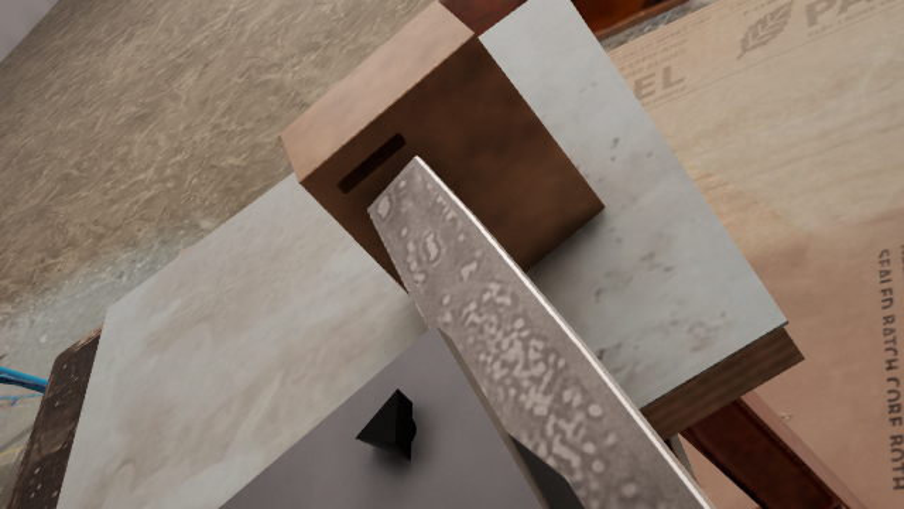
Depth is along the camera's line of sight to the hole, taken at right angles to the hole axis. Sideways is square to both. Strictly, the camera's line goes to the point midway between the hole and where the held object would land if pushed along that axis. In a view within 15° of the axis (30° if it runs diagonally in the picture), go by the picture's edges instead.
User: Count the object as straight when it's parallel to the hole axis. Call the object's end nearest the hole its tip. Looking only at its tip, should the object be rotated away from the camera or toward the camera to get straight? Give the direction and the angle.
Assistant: Away from the camera, 13°

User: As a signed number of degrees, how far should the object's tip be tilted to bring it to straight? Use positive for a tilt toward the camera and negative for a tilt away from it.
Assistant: -13°

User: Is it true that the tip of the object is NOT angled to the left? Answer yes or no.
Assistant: no

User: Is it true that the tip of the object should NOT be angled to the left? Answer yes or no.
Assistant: yes

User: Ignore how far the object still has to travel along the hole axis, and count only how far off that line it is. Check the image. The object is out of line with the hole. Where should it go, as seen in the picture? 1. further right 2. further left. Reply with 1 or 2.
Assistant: 2

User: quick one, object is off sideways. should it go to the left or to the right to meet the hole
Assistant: to the left

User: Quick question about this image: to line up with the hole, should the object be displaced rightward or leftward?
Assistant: It should be displaced leftward.

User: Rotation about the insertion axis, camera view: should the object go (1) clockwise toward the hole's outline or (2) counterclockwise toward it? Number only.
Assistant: 1
